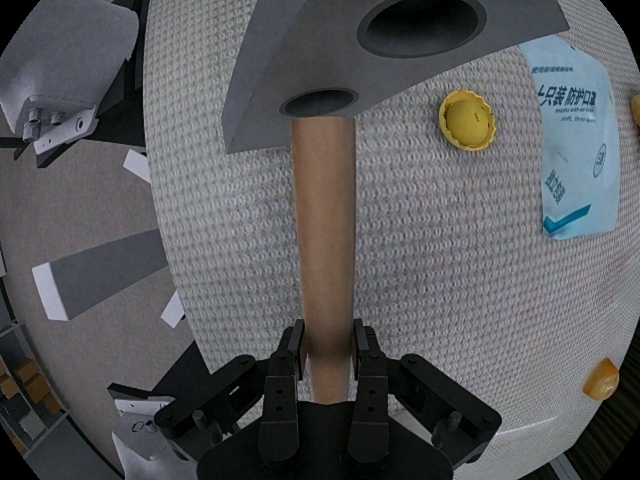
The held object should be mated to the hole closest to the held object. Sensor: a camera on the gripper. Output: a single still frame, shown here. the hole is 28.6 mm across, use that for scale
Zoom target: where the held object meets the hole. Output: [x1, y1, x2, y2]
[120, 30, 470, 380]
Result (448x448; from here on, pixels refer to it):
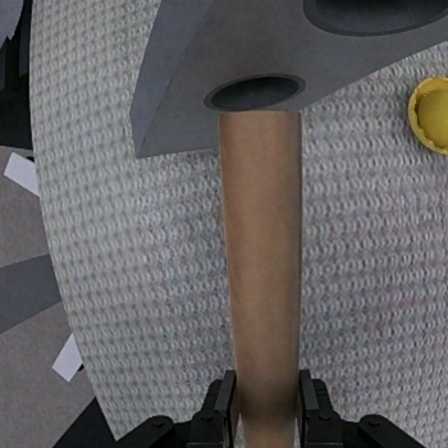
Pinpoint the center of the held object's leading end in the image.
(259, 113)
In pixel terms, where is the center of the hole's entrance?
(255, 94)
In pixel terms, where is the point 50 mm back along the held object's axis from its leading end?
(264, 253)
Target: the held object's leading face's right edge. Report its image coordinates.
(301, 112)
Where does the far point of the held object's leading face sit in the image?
(261, 115)
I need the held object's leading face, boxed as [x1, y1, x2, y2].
[217, 110, 301, 116]
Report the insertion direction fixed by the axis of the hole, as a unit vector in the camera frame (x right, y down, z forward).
[-0.18, -0.97, -0.19]
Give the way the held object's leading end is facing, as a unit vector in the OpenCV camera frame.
[-0.04, -0.92, -0.40]
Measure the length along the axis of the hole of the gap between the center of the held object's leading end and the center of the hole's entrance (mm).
5 mm
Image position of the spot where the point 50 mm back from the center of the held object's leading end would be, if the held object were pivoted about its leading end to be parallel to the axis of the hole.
(286, 259)
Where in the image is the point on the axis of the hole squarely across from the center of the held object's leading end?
(258, 109)
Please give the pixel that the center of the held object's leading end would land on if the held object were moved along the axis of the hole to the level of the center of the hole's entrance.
(256, 98)
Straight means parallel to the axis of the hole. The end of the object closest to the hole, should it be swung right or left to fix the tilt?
It should be swung left.
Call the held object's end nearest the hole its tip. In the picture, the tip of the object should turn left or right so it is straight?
left
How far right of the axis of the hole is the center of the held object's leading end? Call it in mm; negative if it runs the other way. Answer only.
0
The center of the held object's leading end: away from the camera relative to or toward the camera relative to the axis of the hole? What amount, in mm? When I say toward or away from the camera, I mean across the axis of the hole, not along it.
Away, 5 mm
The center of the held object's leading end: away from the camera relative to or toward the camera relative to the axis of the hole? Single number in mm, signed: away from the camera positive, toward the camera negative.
5
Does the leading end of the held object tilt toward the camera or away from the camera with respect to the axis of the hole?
Toward
